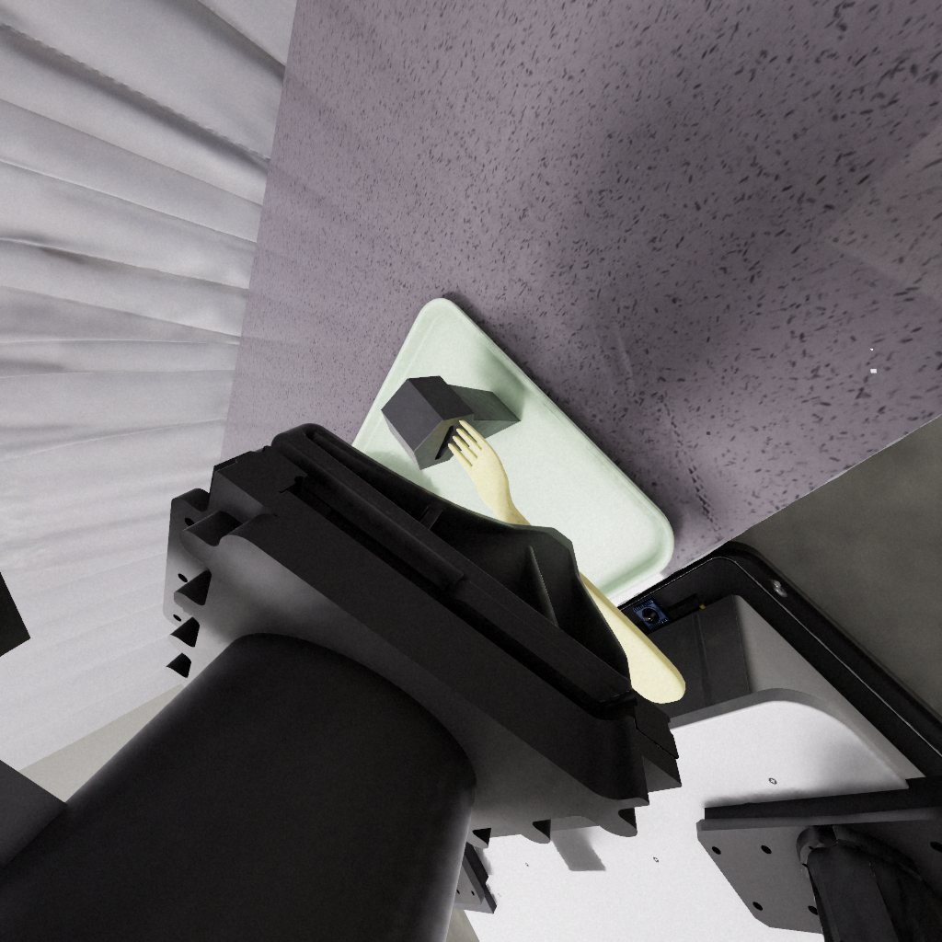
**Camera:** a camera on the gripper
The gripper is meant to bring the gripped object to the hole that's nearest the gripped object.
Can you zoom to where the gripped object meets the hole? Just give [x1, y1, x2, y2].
[400, 350, 600, 550]
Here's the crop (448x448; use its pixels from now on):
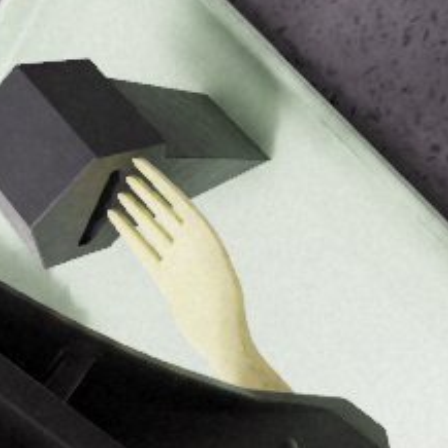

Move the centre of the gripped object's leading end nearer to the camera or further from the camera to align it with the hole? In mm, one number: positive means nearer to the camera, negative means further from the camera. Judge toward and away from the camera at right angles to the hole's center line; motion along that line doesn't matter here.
-4.2

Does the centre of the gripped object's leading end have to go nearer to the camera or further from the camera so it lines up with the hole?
further
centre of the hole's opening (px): (104, 208)
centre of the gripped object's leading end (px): (124, 184)
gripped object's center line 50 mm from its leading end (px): (253, 330)
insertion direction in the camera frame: [-0.61, -0.72, 0.33]
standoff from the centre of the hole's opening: 0.7 mm
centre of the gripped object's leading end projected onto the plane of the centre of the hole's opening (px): (122, 183)
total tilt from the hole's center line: 0°
